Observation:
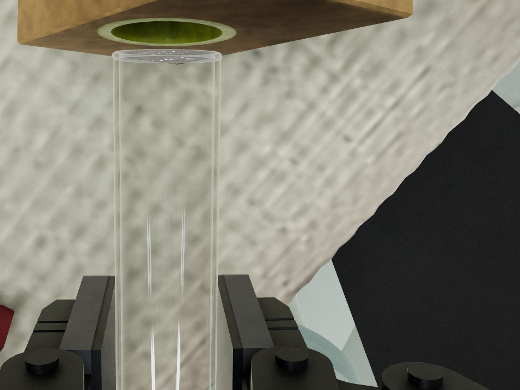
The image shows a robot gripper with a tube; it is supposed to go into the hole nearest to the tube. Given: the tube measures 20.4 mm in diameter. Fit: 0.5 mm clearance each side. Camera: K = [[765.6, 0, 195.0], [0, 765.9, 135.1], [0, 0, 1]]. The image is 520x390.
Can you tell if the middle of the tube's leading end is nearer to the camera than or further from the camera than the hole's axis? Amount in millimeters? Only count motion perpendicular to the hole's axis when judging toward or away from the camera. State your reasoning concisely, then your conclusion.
Leading end at (167, 52), hole at (166, 33)
Gap along the axis ≈ 4.4 mm
Pushed straight in, it lands at (167, 28)
Its miss has a component of 4.6 px nearer to the camera
Scale that way ≈ 1.09 px/mm
Offset = 4.6 / 1.09 = 4.2 mm
Answer: Nearer, 4.2 mm
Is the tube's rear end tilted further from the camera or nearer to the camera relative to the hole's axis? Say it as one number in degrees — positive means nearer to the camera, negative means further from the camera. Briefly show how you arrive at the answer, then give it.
If it were straight, the tube would be seen about 80° from end-on
It's seen about 93° from end-on
Its rear end leans 93 - 80 = 13° further from the camera, so its leading end points nearer to the camera
Answer: -13
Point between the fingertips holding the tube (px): (166, 334)
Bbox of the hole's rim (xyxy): [111, 21, 222, 43]
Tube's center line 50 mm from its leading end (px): (166, 308)
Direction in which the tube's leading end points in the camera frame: [0.01, -0.99, -0.17]
